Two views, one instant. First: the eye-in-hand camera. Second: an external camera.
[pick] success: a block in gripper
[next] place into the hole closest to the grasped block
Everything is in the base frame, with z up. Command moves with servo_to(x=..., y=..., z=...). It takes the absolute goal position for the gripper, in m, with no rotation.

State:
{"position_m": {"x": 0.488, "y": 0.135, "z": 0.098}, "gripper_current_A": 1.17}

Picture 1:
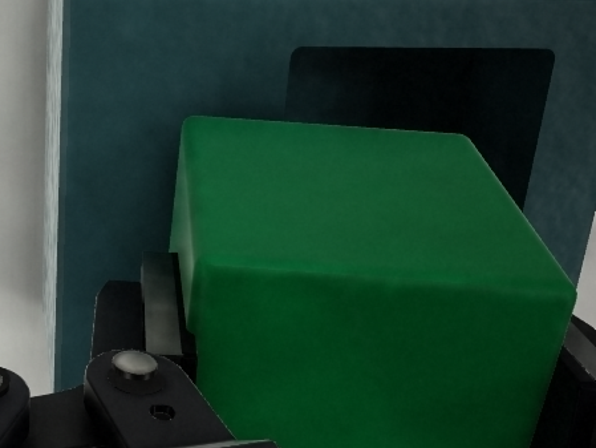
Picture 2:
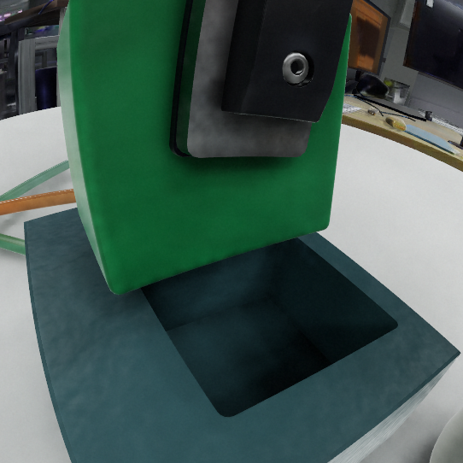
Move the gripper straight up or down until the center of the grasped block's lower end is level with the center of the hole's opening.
servo_to(x=0.488, y=0.135, z=0.088)

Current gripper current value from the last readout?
1.17 A
